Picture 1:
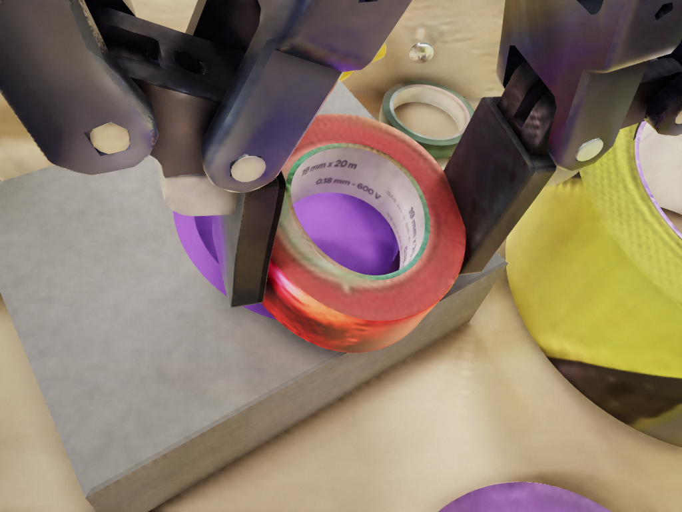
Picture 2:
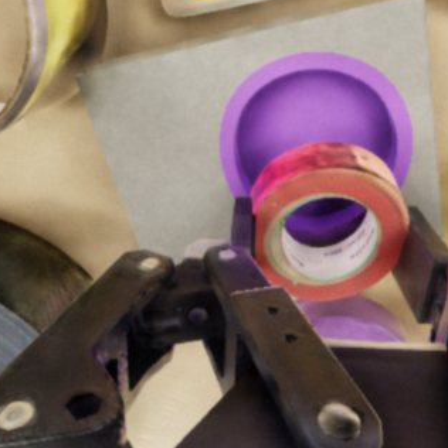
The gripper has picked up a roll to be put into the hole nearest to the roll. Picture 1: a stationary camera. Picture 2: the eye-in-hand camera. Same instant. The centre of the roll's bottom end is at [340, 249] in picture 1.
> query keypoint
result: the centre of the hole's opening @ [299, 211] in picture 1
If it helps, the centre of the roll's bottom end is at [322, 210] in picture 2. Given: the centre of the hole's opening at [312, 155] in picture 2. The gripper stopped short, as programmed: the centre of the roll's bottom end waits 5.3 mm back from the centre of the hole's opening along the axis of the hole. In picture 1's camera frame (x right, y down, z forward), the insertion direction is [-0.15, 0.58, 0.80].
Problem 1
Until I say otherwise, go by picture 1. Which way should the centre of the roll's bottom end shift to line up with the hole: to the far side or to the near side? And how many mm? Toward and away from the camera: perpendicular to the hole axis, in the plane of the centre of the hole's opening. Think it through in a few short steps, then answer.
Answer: Picture 1: leading end at [340, 249], hole at [299, 211]
Picture 2: leading end at [322, 210], hole at [312, 155]
Let g be the gap along the axis, d the offset away from picture 1's camera, and s the offset to the right in picture 1
s ≈ 11.7 mm
In picture 1 it looks -7.6 mm out along the axis: 0.64 g + 0.77 d - 0.05 s = -7.6
In picture 2 it looks 18.7 mm out along the axis: 0.33 g - 0.76 d + 0.56 s = 18.7
Solving: g = 5.4 mm, d = -13.6 mm
Answer: 13.6 mm to the far side
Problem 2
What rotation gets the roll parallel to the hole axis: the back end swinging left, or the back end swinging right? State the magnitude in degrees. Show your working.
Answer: Leading end at [340, 249]
10 mm back along its center line: [351, 228]
If it were straight, that would be at [346, 223]
The difference has a component of 5.8 px right
At about 4.43 px/mm, that's 5.8 / 4.43 = 1.3 mm
Its back end leans asin(1.3 / 10) = 7° that way, so its leading end points left
Answer: 7° left
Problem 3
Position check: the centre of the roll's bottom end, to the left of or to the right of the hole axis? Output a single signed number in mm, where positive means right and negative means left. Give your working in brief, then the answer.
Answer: Leading end at [340, 249], hole at [299, 211]
Gap along the axis ≈ 5.3 mm
Pushed straight in, it lands at [337, 261]
Its miss has a component of 46.0 px right
Scale that way ≈ 3.95 px/mm
Offset = 46.0 / 3.95 = 11.6 mm
Answer: +11.6
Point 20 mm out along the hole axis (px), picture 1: [307, 156]
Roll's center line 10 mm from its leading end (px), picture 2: [325, 227]
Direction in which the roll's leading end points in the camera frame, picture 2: [0.00, -0.58, 0.81]
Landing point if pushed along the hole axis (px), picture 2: [321, 203]
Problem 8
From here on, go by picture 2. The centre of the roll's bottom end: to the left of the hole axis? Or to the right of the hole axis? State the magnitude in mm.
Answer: 1.0 mm right
